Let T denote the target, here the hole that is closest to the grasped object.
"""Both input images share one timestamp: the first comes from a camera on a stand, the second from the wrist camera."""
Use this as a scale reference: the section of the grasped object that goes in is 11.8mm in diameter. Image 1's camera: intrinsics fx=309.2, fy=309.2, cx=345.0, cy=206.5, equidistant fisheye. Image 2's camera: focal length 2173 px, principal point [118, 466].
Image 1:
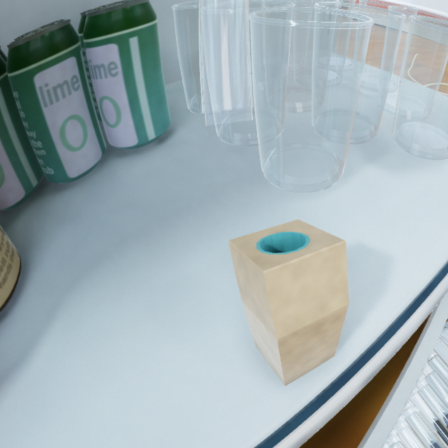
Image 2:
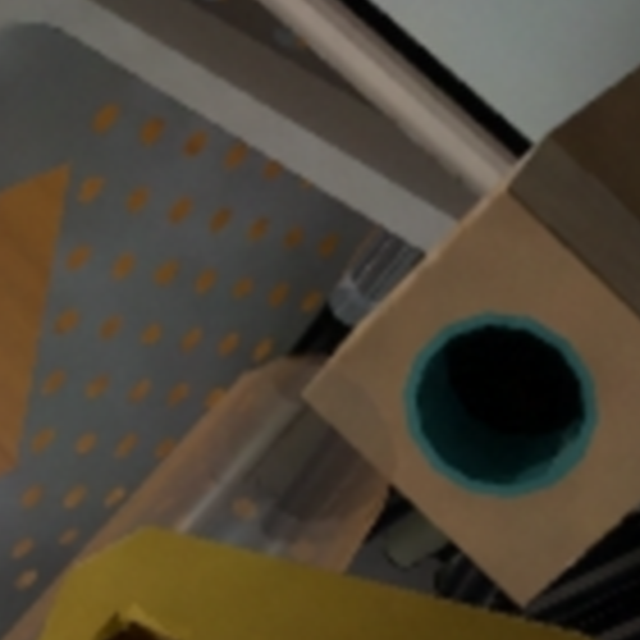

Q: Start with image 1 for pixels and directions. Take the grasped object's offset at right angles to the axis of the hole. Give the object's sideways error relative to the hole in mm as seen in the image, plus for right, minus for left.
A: -10 mm

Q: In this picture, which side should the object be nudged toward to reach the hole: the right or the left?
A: It should be nudged toward the right.

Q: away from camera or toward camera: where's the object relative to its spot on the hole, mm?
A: toward camera, 3 mm
